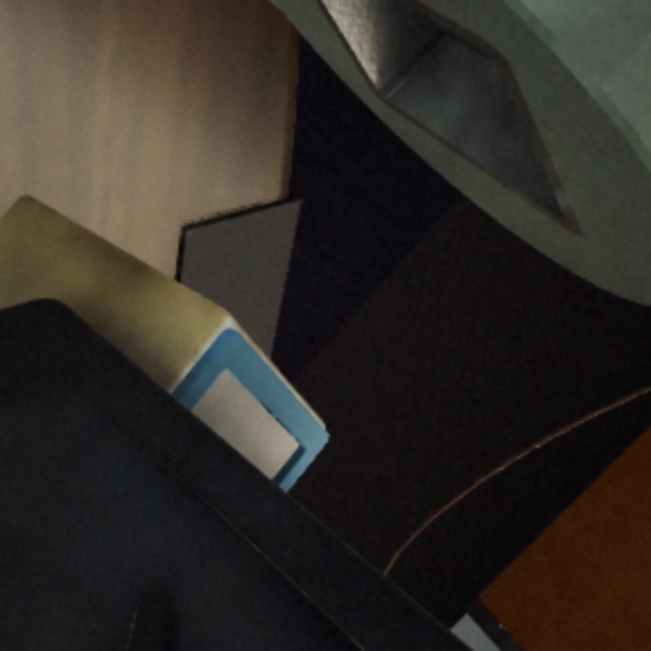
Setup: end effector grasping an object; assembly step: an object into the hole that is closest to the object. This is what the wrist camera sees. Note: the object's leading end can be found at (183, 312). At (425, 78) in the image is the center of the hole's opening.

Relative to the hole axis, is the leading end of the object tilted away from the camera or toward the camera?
away
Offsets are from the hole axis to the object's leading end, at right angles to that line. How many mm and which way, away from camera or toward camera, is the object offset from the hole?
6.8 mm toward the camera.
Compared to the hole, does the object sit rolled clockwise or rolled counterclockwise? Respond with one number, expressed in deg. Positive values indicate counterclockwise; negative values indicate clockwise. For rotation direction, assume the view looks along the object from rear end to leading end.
-4
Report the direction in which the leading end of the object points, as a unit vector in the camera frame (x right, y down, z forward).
[0.60, -0.80, 0.05]
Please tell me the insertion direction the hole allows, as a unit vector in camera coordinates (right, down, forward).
[0.69, -0.71, -0.14]
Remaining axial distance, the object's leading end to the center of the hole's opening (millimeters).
33.7 mm
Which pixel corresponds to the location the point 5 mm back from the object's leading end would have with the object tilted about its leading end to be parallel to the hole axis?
(148, 348)
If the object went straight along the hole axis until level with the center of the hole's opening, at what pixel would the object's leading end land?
(431, 61)
